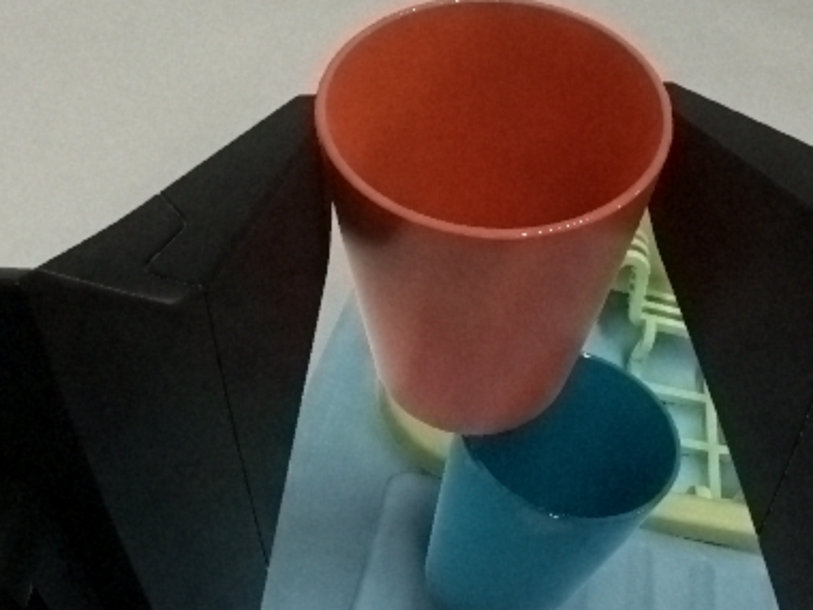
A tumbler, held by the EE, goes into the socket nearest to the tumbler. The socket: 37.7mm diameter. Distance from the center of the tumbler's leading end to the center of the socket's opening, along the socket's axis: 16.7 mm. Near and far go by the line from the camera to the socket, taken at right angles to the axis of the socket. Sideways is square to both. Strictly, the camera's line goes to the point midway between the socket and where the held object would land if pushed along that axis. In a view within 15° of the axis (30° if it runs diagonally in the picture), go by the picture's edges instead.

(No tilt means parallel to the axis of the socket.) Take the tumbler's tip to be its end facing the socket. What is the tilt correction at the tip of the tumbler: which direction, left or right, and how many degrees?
Left, 5°

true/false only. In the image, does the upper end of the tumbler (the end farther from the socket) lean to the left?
true

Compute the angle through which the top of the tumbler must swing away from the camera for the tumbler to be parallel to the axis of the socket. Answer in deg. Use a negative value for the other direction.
+15
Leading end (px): (472, 351)
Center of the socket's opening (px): (573, 428)
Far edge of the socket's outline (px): (595, 358)
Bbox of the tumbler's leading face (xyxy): [373, 273, 570, 437]
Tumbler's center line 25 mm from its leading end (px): (482, 253)
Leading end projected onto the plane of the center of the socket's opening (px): (449, 417)
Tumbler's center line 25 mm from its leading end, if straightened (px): (512, 228)
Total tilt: 16°
